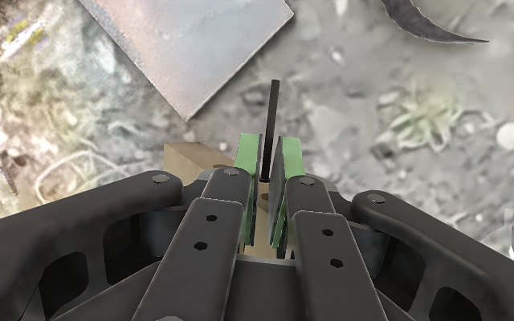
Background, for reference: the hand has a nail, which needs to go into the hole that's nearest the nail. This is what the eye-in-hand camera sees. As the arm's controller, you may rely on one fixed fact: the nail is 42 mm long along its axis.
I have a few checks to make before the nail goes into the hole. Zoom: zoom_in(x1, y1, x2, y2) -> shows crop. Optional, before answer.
zoom_in(190, 90, 350, 250)
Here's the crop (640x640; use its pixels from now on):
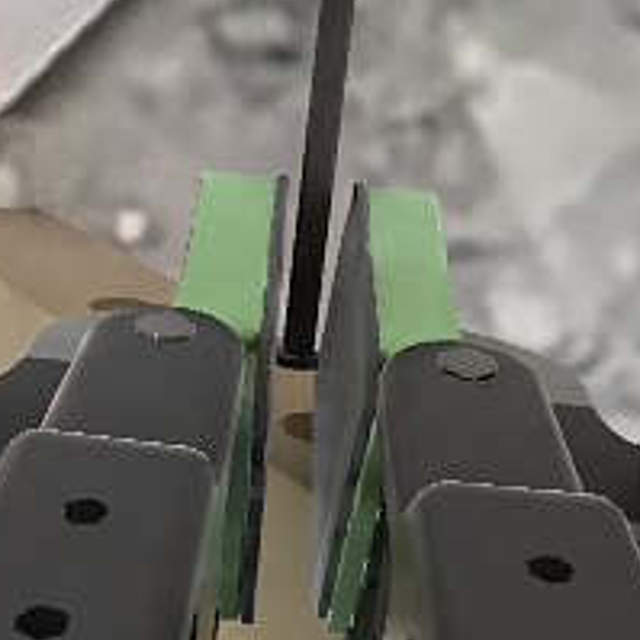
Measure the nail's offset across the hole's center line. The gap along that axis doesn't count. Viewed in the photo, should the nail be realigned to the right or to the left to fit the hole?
Right
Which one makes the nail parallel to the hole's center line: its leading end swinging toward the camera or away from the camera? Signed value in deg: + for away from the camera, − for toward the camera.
2
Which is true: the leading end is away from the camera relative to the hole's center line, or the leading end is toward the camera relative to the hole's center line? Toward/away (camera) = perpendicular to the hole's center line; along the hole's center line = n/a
Toward
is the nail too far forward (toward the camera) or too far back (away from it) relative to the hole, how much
too far forward, 14 mm
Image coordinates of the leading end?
x=296, y=363
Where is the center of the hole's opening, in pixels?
x=322, y=428
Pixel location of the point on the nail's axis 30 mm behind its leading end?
x=328, y=80
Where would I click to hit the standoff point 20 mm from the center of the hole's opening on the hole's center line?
x=342, y=265
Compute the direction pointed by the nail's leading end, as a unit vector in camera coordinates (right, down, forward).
[-0.10, 0.97, 0.21]
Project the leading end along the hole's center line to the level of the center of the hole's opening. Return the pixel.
x=284, y=471
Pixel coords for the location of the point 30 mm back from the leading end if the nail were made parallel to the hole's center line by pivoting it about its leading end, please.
x=328, y=81
